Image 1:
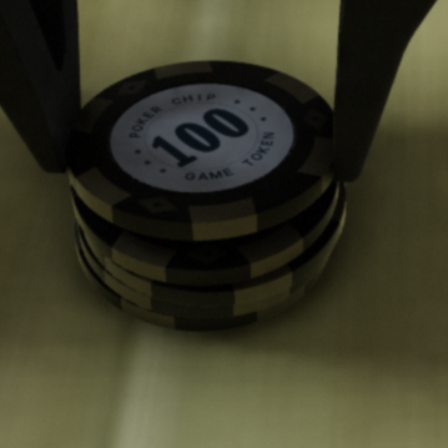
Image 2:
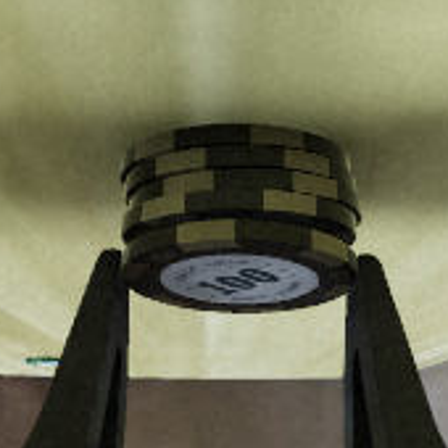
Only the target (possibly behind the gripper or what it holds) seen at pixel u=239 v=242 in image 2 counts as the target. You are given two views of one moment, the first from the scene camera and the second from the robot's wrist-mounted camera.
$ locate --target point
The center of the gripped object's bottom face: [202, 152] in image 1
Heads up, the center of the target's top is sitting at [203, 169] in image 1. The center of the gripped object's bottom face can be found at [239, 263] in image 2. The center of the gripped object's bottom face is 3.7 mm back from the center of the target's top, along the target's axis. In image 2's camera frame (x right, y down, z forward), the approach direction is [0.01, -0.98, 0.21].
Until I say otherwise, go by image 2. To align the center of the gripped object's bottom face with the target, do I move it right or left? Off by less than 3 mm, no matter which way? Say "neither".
neither
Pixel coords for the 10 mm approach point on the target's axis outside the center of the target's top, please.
[239, 300]
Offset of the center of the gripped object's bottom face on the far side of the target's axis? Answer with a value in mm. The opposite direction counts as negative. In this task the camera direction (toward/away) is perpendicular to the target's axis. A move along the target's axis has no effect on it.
+0.2
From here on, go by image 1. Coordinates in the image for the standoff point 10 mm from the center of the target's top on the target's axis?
[200, 120]
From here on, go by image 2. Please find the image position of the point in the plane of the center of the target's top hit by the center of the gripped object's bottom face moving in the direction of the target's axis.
[239, 242]
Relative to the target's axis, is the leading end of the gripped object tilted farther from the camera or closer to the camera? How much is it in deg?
7° farther
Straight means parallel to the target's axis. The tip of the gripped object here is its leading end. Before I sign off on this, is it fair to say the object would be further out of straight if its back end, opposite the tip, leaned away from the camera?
No
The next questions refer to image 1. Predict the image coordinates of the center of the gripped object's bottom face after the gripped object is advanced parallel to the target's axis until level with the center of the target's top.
[203, 170]
